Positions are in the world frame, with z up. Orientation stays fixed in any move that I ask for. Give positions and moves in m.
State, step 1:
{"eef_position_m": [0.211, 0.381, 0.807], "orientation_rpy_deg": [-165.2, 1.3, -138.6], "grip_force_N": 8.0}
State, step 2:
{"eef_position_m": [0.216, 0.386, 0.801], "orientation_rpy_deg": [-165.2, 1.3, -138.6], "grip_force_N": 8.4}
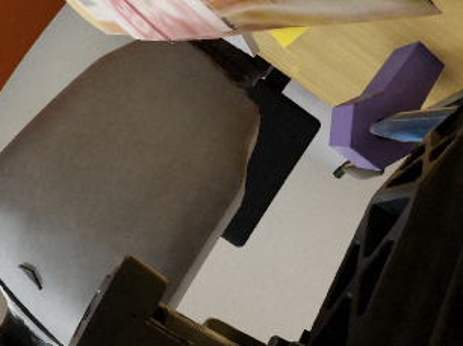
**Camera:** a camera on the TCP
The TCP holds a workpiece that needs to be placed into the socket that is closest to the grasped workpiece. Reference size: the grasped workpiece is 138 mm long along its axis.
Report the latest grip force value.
8.4 N
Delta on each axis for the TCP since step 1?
[0.005, 0.005, -0.006]
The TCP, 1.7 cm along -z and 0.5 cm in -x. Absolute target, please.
[0.211, 0.386, 0.784]
